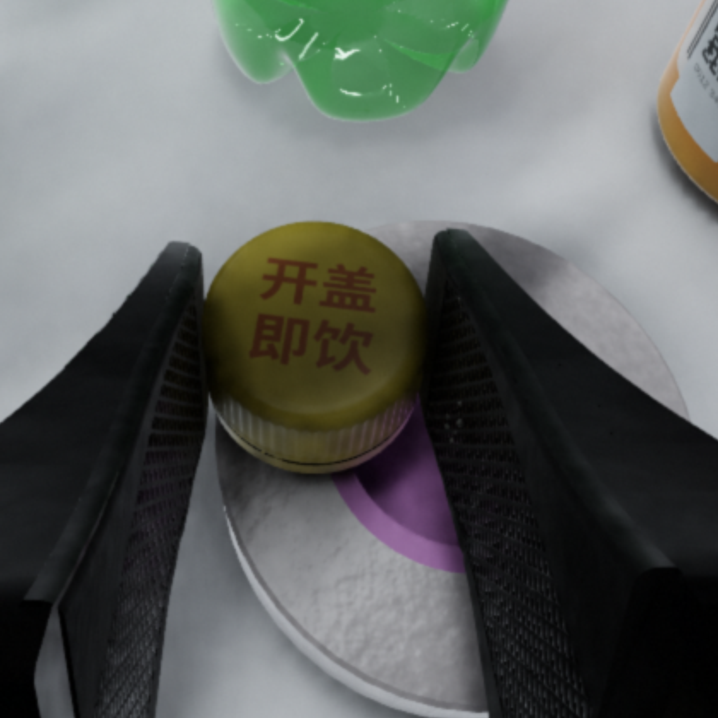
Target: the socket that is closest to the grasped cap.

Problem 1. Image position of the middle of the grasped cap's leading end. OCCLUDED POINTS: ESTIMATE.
(313, 365)
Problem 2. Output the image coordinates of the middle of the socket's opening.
(455, 423)
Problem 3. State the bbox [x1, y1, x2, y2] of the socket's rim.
[342, 318, 570, 546]
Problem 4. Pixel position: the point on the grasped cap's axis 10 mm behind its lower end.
(314, 335)
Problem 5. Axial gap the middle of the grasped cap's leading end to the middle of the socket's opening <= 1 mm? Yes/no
no
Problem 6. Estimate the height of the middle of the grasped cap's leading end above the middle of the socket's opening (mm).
4 mm
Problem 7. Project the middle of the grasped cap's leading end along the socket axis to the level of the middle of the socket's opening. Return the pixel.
(312, 375)
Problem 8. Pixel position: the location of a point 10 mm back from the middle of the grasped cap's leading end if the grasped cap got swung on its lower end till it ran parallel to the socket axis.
(315, 336)
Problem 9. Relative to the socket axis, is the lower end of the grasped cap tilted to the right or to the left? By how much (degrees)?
right, 1°
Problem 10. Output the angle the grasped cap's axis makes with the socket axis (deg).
1°
